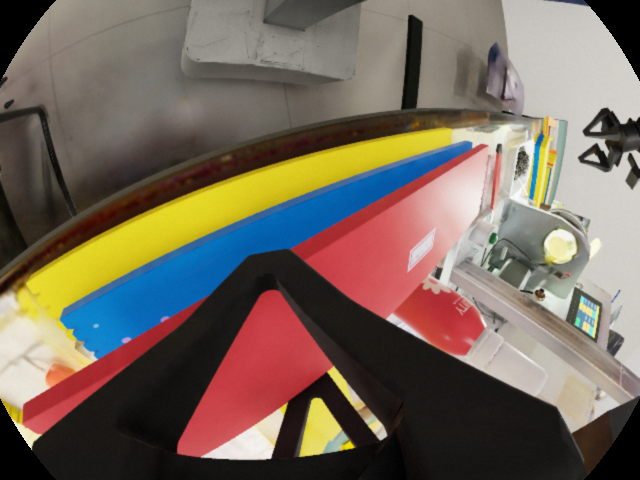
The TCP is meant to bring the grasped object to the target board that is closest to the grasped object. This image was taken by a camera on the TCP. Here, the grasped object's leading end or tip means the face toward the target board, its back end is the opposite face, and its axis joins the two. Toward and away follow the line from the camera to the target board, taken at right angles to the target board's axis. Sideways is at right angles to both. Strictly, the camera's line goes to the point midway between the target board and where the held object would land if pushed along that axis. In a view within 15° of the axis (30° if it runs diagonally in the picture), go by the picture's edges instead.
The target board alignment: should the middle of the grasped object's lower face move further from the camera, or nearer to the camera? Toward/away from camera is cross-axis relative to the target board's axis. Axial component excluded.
Further

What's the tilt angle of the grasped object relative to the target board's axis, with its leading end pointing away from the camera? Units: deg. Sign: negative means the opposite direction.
-6

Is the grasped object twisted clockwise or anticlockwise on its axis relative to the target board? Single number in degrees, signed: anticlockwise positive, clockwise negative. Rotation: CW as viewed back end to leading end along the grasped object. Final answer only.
-1

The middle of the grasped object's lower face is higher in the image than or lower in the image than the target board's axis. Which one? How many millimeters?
Higher, 3 mm

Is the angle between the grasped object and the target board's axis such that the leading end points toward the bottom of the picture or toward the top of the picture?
Down

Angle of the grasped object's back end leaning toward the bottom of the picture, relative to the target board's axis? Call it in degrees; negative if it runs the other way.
-6

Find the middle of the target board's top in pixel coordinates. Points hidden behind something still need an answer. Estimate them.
[345, 243]

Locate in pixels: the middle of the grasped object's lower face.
[384, 261]

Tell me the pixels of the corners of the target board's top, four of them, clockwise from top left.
[57, 319], [472, 141], [465, 208], [139, 393]

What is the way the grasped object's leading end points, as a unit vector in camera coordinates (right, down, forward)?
[-0.65, -0.36, 0.67]

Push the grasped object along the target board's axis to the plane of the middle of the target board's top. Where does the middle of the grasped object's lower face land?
[345, 236]

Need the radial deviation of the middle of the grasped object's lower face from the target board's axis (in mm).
5 mm
